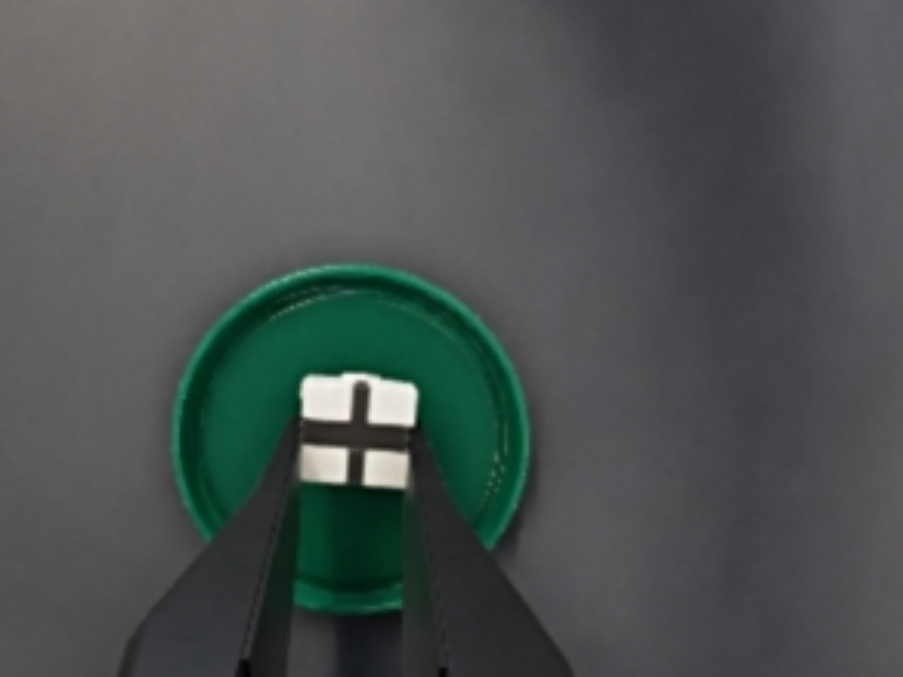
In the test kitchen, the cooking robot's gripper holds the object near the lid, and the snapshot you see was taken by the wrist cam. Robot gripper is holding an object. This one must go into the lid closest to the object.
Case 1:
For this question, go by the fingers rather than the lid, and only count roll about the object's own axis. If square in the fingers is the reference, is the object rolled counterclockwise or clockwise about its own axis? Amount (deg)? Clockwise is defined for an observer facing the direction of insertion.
2° clockwise

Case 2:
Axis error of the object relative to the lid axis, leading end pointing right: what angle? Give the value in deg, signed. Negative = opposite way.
-2

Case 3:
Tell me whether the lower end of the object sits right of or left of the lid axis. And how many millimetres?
1.0 mm right

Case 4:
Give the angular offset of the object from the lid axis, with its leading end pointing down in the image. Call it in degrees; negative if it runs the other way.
0

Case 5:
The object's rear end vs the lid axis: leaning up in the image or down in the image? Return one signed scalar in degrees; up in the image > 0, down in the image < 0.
0

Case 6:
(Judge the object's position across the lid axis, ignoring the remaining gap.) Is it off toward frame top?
Yes

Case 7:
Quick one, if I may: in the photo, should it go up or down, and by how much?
Down, 7.9 mm

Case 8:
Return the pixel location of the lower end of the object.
[351, 424]

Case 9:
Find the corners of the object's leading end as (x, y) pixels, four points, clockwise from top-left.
[306, 374], [403, 382], [395, 473], [300, 466]

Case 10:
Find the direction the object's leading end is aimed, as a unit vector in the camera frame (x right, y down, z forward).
[0.04, -0.22, 0.97]

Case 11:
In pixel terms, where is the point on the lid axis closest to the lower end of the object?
[347, 456]
